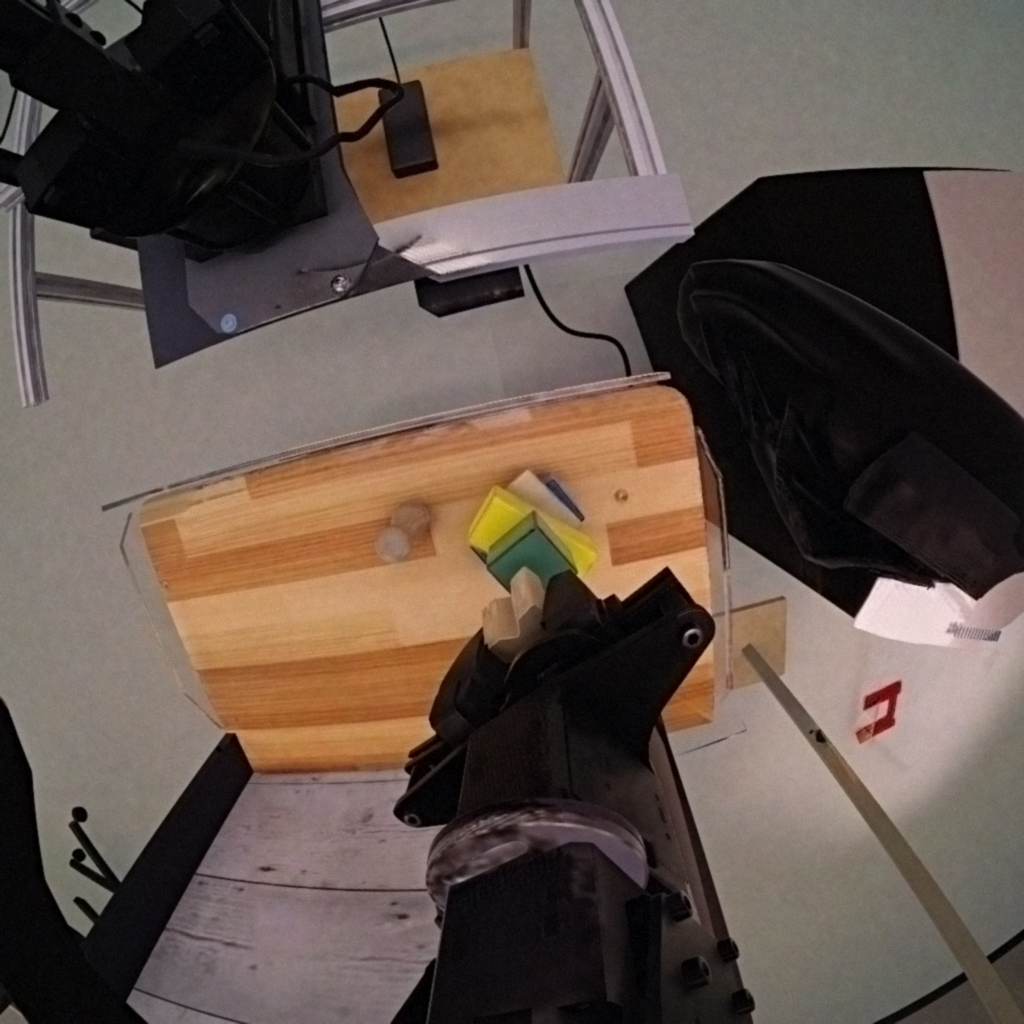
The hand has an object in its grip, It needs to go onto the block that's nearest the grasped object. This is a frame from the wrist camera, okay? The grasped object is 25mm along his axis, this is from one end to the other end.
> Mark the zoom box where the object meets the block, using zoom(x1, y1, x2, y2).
zoom(420, 510, 600, 690)
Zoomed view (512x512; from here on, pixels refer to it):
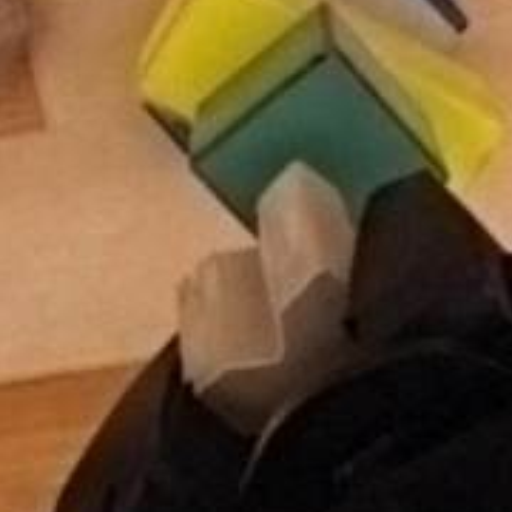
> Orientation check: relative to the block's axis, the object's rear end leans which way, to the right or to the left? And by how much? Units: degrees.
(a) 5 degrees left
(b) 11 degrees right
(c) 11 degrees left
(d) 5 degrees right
d
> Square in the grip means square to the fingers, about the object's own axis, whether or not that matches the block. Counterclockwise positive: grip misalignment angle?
+9°
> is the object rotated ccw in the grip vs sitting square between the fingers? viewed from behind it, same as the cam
yes
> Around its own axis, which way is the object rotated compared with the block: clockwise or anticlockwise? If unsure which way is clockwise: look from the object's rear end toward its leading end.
anticlockwise
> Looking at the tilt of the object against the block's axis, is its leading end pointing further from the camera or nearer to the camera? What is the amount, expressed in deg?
9 degrees nearer
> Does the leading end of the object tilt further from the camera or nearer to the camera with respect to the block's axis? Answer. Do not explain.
nearer
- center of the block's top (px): (320, 174)
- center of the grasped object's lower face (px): (304, 274)
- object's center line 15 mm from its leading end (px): (319, 341)
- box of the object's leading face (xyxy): [169, 156, 437, 381]
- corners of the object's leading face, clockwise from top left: (295, 156), (437, 258), (311, 381), (169, 289)
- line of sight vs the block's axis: 21 degrees
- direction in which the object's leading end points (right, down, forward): [-0.10, -0.38, 0.92]
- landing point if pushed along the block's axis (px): (297, 174)
